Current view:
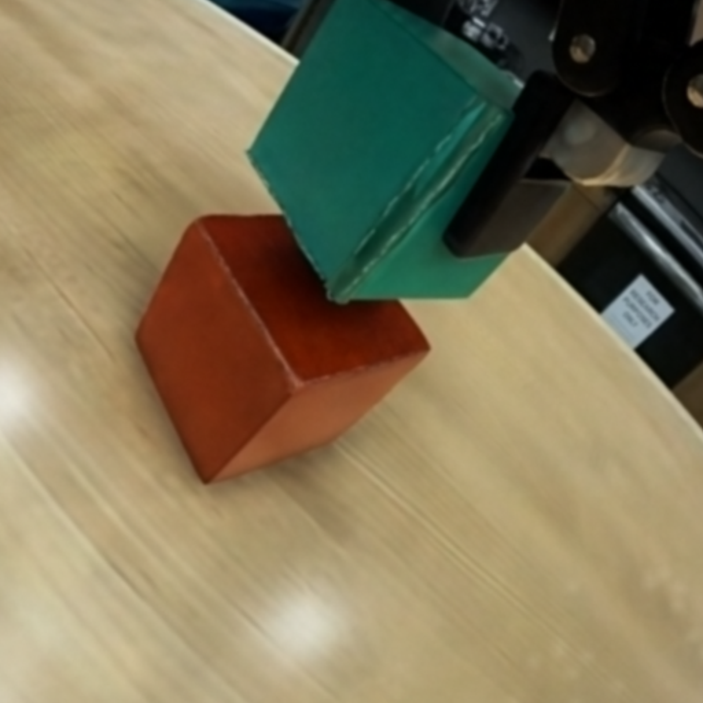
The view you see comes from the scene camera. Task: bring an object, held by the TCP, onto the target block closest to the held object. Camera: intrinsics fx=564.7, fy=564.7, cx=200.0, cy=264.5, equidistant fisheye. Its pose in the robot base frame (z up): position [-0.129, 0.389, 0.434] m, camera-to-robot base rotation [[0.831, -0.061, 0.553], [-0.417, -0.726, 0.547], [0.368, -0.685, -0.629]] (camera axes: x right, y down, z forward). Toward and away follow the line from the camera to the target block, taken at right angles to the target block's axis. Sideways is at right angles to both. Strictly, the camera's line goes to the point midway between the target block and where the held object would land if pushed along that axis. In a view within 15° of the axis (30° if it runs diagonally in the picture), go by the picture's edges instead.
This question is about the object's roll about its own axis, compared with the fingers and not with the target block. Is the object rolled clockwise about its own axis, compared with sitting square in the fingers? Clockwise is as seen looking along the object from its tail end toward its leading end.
No
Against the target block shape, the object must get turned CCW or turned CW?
CCW
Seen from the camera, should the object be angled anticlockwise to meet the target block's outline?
Yes
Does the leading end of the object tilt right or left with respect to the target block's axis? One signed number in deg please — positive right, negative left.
-1.2
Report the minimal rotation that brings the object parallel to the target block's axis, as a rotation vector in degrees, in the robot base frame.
[-1, -1, 0]
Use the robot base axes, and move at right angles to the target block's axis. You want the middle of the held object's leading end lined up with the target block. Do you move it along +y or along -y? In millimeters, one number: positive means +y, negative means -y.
-0.4
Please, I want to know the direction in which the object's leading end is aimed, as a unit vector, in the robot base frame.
[-0.03, 0.01, -1.00]
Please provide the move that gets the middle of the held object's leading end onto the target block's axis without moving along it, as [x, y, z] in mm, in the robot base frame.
[-0.3, -0.4, 0.0]
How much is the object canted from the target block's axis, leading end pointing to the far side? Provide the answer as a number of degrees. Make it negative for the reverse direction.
-1.0
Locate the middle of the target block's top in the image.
(320, 282)
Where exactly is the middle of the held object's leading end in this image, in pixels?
(359, 228)
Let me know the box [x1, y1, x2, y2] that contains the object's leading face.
[239, 151, 468, 306]
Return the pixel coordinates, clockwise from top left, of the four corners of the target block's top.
(191, 212), (334, 211), (437, 347), (297, 389)
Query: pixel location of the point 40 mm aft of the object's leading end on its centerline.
(462, 84)
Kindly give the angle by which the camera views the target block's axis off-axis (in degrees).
56.1°
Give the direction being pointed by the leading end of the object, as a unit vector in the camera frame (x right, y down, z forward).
[-0.39, 0.68, 0.62]
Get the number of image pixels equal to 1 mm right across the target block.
4.1
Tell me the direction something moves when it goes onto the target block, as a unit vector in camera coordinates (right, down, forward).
[-0.37, 0.68, 0.63]
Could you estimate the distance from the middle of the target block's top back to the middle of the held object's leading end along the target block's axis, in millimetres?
18.0 mm
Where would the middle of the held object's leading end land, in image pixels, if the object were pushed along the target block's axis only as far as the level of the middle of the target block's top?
(320, 281)
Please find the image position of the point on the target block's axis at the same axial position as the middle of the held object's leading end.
(359, 229)
